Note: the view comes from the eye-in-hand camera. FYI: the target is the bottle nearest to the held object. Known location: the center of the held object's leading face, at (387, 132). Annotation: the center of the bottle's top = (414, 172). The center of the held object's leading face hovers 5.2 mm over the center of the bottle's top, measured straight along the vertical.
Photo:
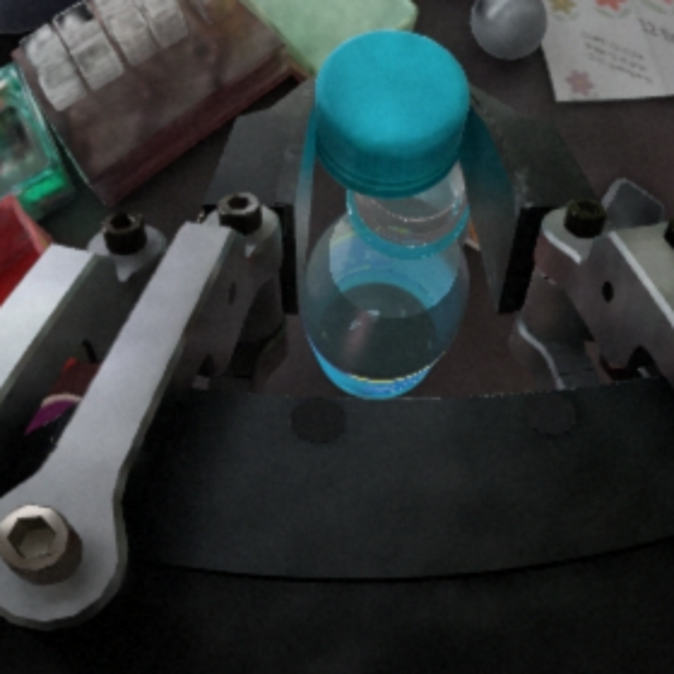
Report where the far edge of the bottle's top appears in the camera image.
(422, 124)

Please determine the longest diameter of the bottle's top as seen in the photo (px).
111 px

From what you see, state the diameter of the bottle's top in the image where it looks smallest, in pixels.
100 px

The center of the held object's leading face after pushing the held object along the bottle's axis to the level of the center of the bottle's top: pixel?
(386, 143)

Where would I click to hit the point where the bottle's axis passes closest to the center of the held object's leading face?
(417, 162)

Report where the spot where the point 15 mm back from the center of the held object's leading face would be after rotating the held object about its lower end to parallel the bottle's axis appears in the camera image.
(392, 94)

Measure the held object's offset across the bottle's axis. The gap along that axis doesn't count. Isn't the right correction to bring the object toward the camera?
Yes

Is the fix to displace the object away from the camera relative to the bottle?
No

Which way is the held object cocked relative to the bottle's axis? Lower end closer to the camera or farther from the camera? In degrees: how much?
closer, 3°

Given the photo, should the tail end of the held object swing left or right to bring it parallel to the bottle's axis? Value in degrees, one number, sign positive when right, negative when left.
0

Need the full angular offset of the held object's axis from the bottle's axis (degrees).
3°
